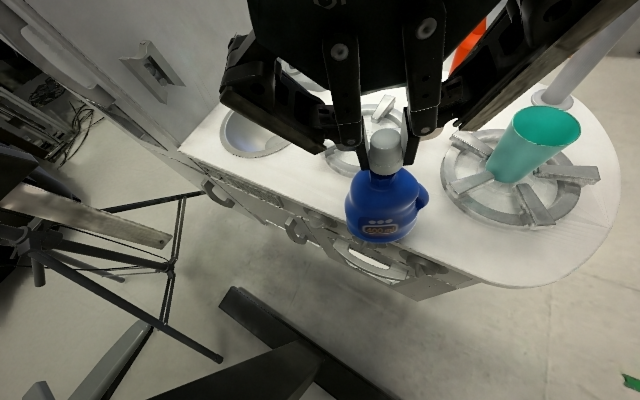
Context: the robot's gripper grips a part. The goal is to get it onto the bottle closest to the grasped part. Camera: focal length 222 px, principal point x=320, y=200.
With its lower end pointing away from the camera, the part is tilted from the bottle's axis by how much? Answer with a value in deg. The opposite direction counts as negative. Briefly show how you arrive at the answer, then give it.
Lower end at x=385, y=161
20 mm back along its center line: x=385, y=142
If it were straight, that would be at x=387, y=143
The difference has a component of 1.2 px away from the camera
At about 1.19 px/mm, that's 1.2 / 1.19 = 1.0 mm
Its tail end leans asin(1.0 / 20) = 3° that way, so its lower end points toward the camera
=> -3

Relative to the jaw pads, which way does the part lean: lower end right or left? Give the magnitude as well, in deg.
left, 2°

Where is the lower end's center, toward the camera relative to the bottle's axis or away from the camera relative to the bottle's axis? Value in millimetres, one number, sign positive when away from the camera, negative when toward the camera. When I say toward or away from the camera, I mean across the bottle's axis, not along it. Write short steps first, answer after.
Lower end at x=385, y=161, bottle at x=382, y=170
Gap along the axis ≈ 6.5 mm
Pushed straight on, it lands at x=384, y=167
Its miss has a component of 3.8 px away from the camera
Scale that way ≈ 1.1 px/mm
Offset = 3.8 / 1.1 = 3.5 mm
=> 3.5
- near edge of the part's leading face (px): x=384, y=175
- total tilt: 5°
